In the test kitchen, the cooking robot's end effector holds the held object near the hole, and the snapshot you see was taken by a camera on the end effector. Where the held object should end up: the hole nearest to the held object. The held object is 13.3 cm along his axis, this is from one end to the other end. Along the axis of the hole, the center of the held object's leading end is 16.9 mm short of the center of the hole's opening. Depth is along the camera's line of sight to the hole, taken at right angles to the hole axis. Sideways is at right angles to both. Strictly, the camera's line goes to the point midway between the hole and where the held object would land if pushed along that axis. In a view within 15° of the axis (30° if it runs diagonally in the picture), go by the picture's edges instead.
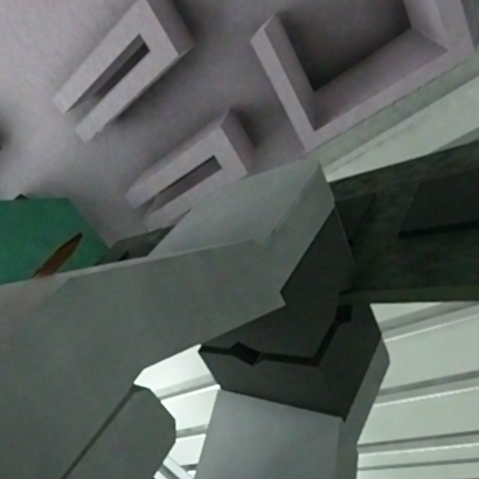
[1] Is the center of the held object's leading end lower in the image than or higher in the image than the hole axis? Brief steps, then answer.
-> Leading end at (88, 274), hole at (54, 262)
Gap along the axis ≈ 16.9 mm
Pushed straight in, it lands at (60, 286)
Its miss has a component of 24.0 px down in the image
Scale that way ≈ 3.1 px/mm
Offset = 24.0 / 3.1 = 7.7 mm
Answer: Lower

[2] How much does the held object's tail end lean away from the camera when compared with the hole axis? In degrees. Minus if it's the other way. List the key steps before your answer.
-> Leading end at (88, 274)
50 mm back along its center line: (229, 249)
If it were straight, that would be at (228, 213)
The difference has a component of 10.0 px closer to the camera
At about 3.12 px/mm, that's 10.0 / 3.12 = 3.2 mm
Its tail end leans asin(3.2 / 50) = 4° that way, so its leading end points farther from the camera
Answer: -4

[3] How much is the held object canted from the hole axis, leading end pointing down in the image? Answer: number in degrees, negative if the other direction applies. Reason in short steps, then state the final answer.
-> Leading end at (88, 274)
50 mm back along its center line: (229, 249)
If it were straight, that would be at (228, 213)
The difference has a component of 32.3 px down in the image
At about 5.3 px/mm, that's 32.3 / 5.3 = 6.1 mm
Its tail end leans asin(6.1 / 50) = 7° that way, so its leading end points up in the image
Answer: -7
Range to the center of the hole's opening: 12.7 cm
